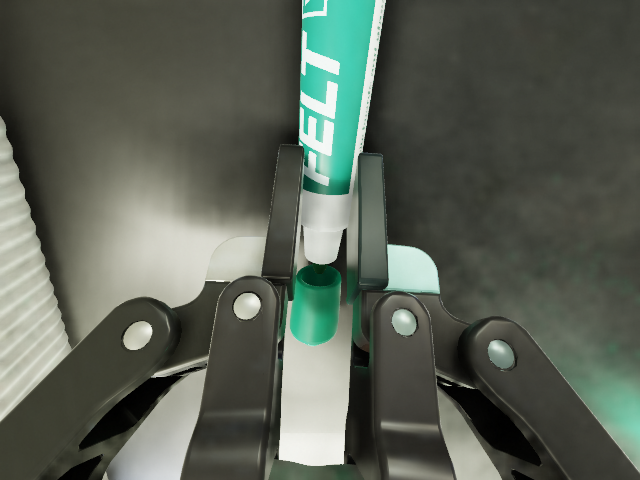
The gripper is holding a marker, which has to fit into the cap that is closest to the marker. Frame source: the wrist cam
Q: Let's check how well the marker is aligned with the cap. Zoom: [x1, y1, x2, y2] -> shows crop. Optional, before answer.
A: [250, 140, 400, 290]
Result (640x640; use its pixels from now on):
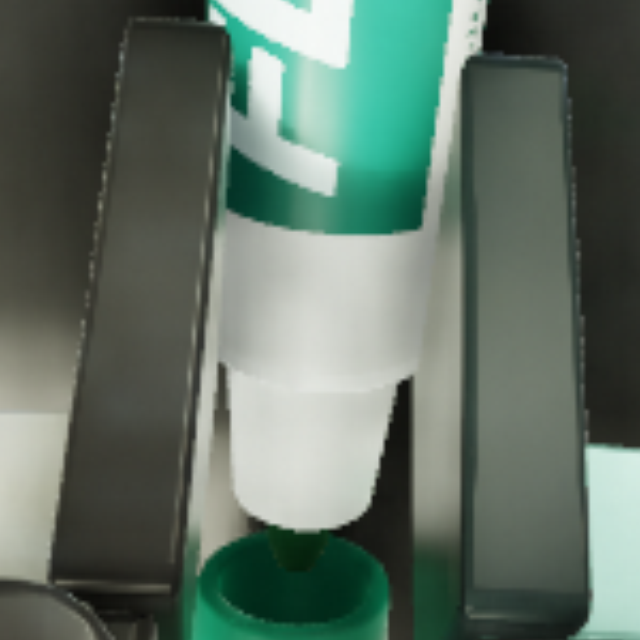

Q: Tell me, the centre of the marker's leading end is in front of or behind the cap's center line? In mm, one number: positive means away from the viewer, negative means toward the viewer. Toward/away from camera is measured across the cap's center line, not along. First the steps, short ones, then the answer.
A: Leading end at (295, 563), cap at (295, 577)
Gap along the axis ≈ 0.5 mm
Pushed straight in, it lands at (295, 567)
Its miss has a component of 9.8 px away from the viewer
Scale that way ≈ 6.47 px/mm
Offset = 9.8 / 6.47 = 1.5 mm
So: 1.5

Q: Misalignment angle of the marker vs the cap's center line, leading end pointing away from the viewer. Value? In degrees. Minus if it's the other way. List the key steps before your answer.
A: Leading end at (295, 563)
30 mm back along its center line: (326, 224)
If it were straight, that would be at (329, 213)
The difference has a component of 9.7 px toward the viewer
At about 3.7 px/mm, that's 9.7 / 3.7 = 2.6 mm
Its back end leans asin(2.6 / 30) = 5° that way, so its leading end points away from the viewer
So: 5
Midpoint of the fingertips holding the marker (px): (332, 127)
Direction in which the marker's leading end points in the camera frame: [-0.07, 0.86, 0.50]
